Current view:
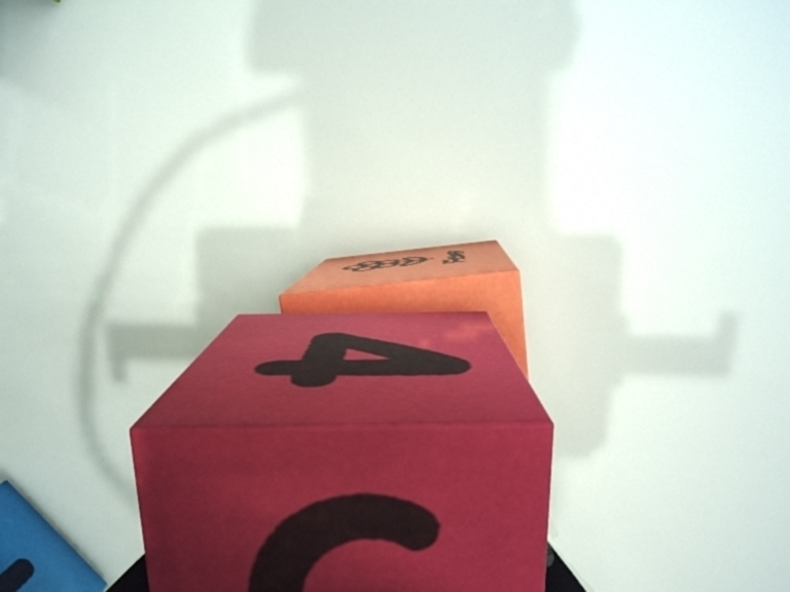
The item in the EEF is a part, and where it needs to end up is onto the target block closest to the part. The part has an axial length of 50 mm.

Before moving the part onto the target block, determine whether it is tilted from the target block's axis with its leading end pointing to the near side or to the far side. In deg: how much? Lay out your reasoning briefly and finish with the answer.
Leading end at (365, 426)
30 mm back along its center line: (356, 511)
If it were straight, that would be at (341, 506)
The difference has a component of 1.4 px to the far side
At about 5.57 px/mm, that's 1.4 / 5.57 = 0.3 mm
Its rear end leans asin(0.3 / 30) = 1° that way, so its leading end points to the near side
Answer: 1 deg to the near side
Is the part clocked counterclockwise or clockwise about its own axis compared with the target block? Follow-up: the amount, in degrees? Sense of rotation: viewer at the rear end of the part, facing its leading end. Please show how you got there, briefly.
Across its leading end, its midline runs from (245, 427) to (484, 424)
Matched to the target block, that would run from (247, 440) to (484, 412)
So it's rolled about 7° clockwise
Answer: 7 deg clockwise
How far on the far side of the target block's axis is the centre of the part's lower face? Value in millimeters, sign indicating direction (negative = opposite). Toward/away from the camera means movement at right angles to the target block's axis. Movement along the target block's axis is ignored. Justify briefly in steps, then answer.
Leading end at (365, 426), target block at (410, 395)
Gap along the axis ≈ 3.9 mm
Pushed straight on, it lands at (367, 418)
Its miss has a component of 32.3 px to the far side
Scale that way ≈ 4.35 px/mm
Offset = 32.3 / 4.35 = 7.4 mm
Answer: 7.4
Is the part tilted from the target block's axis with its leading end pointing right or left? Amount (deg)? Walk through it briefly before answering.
Leading end at (365, 426)
30 mm back along its center line: (356, 511)
If it were straight, that would be at (341, 506)
The difference has a component of 16.5 px right
At about 6.25 px/mm, that's 16.5 / 6.25 = 2.6 mm
Its rear end leans asin(2.6 / 30) = 5° that way, so its leading end points left
Answer: 5 deg left
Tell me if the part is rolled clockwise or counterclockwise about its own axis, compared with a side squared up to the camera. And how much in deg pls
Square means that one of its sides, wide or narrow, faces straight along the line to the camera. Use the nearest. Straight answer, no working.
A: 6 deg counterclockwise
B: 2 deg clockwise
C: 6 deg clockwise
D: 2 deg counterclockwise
A
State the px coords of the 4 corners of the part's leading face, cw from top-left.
(236, 313), (487, 310), (481, 528), (253, 531)
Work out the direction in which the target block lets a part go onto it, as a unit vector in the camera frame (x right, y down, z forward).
[0.08, -0.21, 0.97]
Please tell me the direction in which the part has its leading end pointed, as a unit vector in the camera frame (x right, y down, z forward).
[-0.01, -0.24, 0.97]
